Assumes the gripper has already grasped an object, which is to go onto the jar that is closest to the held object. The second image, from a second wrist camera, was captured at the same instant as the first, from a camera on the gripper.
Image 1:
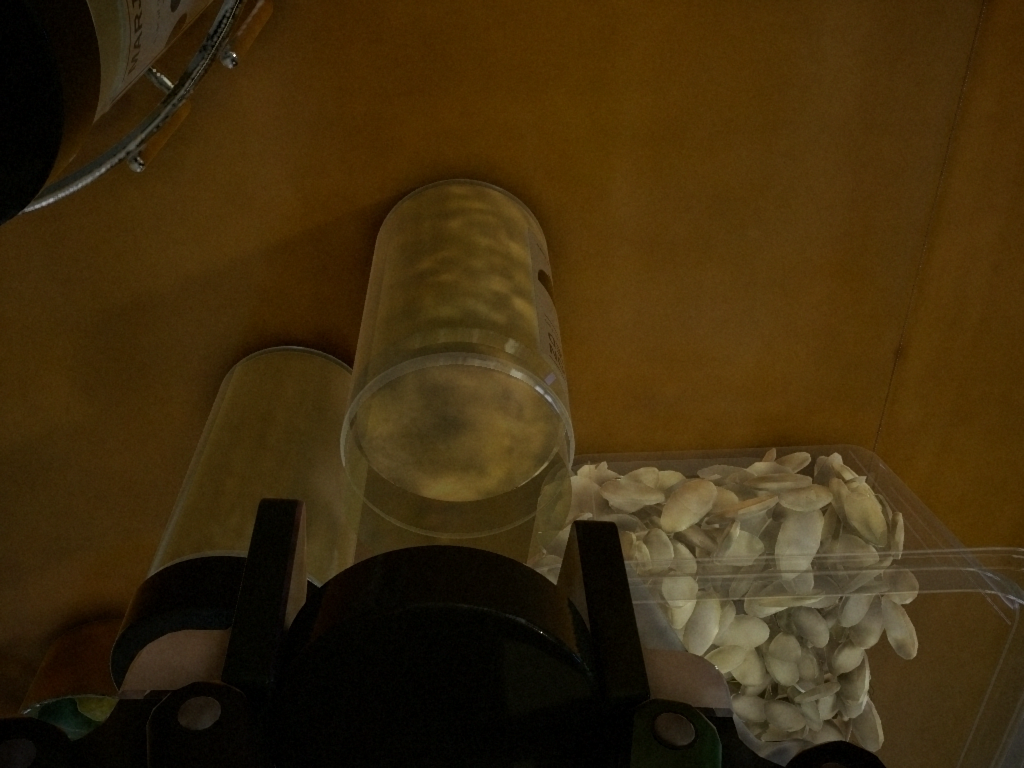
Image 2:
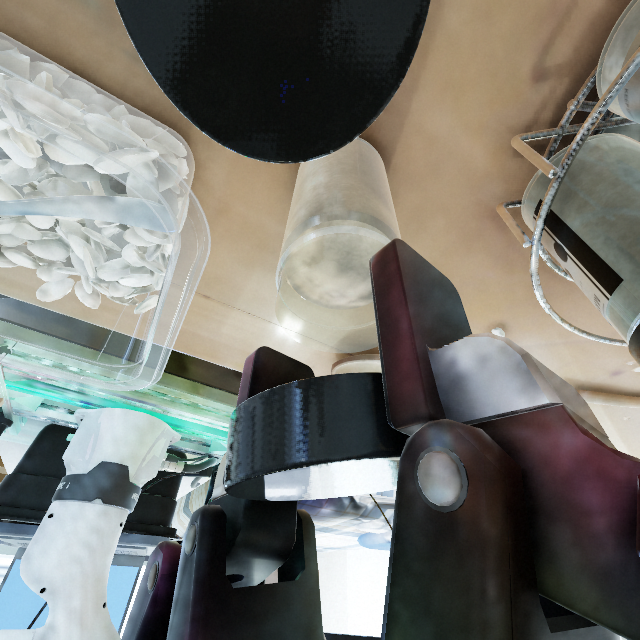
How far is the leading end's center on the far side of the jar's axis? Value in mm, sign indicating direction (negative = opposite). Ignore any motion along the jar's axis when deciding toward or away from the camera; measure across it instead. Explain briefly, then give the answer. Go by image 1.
Image 1: leading end at (439, 672), jar at (457, 499)
Image 2: leading end at (337, 418), jar at (341, 314)
Let g be the gap along the axis, d the offset away from image 1's camera, and s the offset to the right in image 1
s ≈ -1.7 mm
In image 1 it looks 24.5 mm out along the axis: 0.68 g + 0.74 d + 0.01 s = 24.5
In image 2 it looks 22.1 mm out along the axis: 0.73 g - 0.44 d + 0.53 s = 22.1
Solving: g = 33.1 mm, d = 2.7 mm
=> 2.7
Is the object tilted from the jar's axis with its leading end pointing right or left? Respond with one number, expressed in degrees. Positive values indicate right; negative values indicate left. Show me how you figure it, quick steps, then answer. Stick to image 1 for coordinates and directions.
Leading end at (439, 672)
10 mm back along its center line: (438, 725)
If it were straight, that would be at (436, 733)
The difference has a component of 0.9 px right
At about 7.49 px/mm, that's 0.9 / 7.49 = 0.1 mm
Its tail end leans asin(0.1 / 10) = 1° that way, so its leading end points left
=> -1
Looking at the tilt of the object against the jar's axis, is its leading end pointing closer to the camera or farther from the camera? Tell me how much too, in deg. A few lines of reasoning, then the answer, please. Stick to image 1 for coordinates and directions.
Leading end at (439, 672)
10 mm back along its center line: (438, 725)
If it were straight, that would be at (436, 733)
The difference has a component of 7.7 px closer to the camera
At about 4.49 px/mm, that's 7.7 / 4.49 = 1.7 mm
Its tail end leans asin(1.7 / 10) = 10° that way, so its leading end points farther from the camera
=> farther, 10°
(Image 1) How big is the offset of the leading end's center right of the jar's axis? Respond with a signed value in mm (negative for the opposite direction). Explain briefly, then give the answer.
Leading end at (439, 672), jar at (457, 499)
Gap along the axis ≈ 33.3 mm
Pushed straight on, it lands at (446, 511)
Its miss has a component of 9.7 px left
Scale that way ≈ 5.86 px/mm
Offset = 9.7 / 5.86 = 1.7 mm
=> -1.7
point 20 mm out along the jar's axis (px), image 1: (454, 588)
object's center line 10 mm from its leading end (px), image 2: (343, 469)
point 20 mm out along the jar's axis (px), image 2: (342, 373)
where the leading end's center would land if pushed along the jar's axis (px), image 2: (337, 307)
